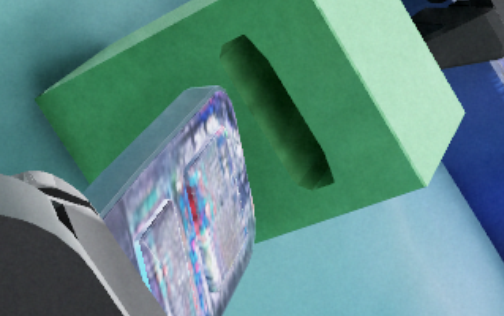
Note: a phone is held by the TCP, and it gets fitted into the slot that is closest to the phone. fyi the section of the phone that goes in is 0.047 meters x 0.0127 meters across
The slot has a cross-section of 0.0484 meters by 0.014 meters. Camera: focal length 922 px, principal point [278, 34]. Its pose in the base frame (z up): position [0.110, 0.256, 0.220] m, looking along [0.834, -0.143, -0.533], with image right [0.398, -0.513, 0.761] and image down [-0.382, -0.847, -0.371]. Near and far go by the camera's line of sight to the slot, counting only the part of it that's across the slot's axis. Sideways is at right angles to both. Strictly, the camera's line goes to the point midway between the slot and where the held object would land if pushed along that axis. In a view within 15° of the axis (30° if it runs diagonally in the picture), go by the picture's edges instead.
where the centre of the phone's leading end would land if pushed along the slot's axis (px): [268, 115]
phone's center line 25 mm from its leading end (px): [197, 205]

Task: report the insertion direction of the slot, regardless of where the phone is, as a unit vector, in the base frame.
[1.00, 0.00, 0.00]
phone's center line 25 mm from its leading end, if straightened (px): [180, 213]

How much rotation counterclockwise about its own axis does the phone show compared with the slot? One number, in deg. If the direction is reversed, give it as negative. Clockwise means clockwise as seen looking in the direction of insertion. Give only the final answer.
-21.4
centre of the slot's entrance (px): [276, 115]

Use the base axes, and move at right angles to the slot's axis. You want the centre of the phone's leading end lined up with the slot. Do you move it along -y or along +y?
-y

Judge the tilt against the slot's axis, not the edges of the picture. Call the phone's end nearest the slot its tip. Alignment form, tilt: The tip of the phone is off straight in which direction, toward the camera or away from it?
The tip is off straight by 10.9° away from the camera.

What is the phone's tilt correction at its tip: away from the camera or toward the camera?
The tip needs 10.9° toward the camera.

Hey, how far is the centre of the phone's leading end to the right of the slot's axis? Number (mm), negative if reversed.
-2

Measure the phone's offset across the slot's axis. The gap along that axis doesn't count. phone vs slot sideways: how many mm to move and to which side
2 mm, right

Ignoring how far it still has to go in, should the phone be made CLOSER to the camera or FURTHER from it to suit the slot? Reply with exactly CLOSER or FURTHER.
CLOSER

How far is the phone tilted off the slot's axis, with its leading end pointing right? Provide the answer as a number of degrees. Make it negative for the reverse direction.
-3.7
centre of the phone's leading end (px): [228, 159]
